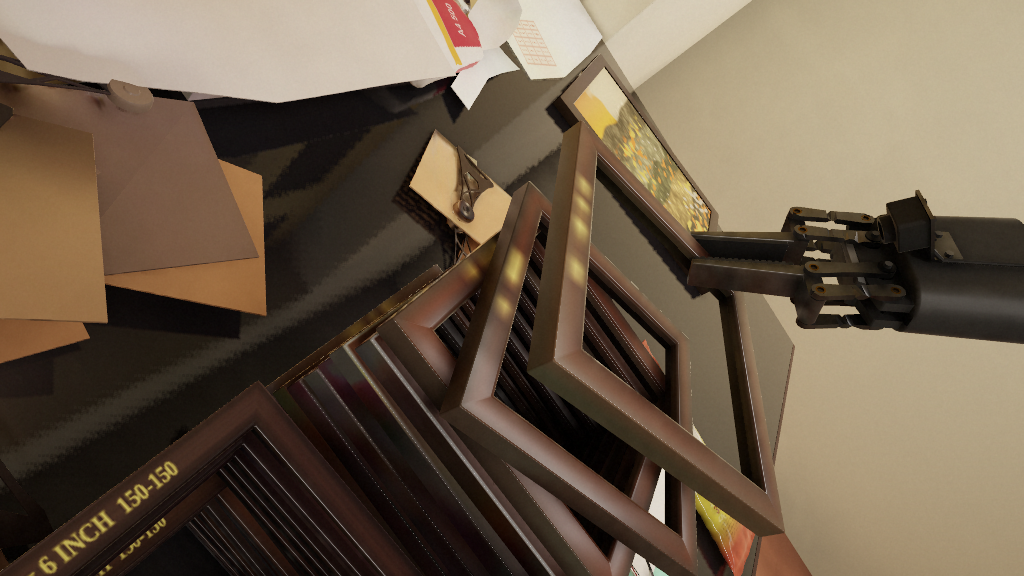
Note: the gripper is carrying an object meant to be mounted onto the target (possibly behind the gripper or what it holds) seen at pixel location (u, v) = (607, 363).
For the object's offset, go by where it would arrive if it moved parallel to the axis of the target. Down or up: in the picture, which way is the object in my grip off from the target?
up

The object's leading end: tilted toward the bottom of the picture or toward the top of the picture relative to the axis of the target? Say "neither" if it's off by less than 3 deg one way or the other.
neither

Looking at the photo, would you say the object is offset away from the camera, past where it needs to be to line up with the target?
Yes

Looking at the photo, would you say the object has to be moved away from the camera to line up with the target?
No

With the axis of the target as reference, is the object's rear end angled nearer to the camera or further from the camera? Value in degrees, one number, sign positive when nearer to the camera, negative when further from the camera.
0

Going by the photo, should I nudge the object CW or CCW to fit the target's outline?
Nudge it 4° CW.

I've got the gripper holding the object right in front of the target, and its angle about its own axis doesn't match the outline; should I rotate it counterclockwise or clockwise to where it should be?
Rotate it 4° clockwise.
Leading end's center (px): [655, 323]
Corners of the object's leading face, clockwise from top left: [562, 132], [725, 297], [760, 538], [525, 372]
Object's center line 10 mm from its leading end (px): [670, 317]
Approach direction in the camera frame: [-0.69, 0.42, 0.59]
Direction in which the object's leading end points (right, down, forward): [-0.70, 0.41, 0.59]
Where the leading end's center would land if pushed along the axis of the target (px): [605, 346]
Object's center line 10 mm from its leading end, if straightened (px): [670, 317]
